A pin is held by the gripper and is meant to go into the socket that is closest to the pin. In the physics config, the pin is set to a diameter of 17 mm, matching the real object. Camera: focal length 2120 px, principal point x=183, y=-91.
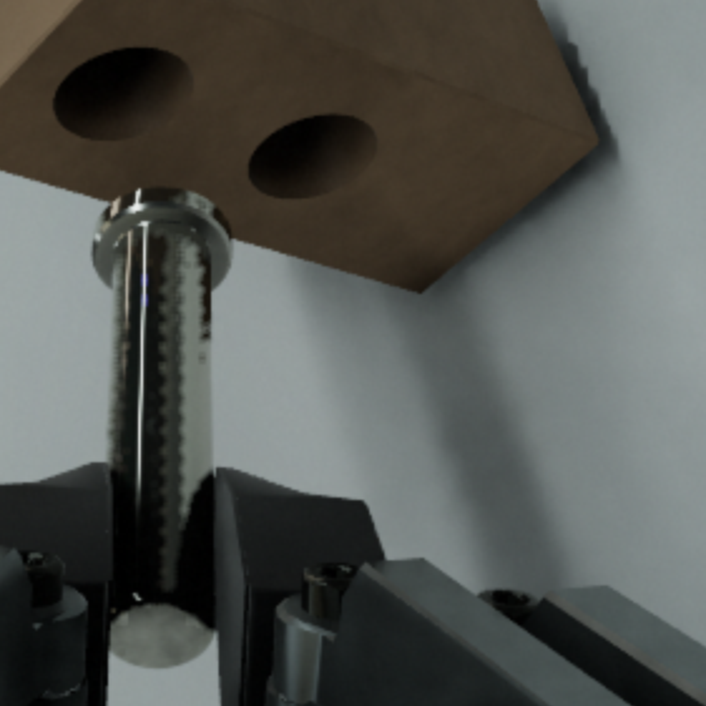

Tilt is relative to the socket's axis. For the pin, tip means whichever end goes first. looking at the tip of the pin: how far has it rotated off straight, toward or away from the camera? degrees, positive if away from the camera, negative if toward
+15°
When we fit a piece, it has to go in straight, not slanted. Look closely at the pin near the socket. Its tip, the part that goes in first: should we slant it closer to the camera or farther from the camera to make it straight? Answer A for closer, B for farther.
A
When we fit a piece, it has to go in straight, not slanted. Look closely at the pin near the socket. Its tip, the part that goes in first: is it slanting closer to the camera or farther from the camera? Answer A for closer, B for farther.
B
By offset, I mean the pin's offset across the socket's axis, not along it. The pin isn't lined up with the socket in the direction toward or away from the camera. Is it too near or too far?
Too far
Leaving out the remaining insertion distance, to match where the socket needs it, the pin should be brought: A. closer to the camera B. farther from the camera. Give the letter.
A
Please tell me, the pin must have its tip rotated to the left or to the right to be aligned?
To the left.
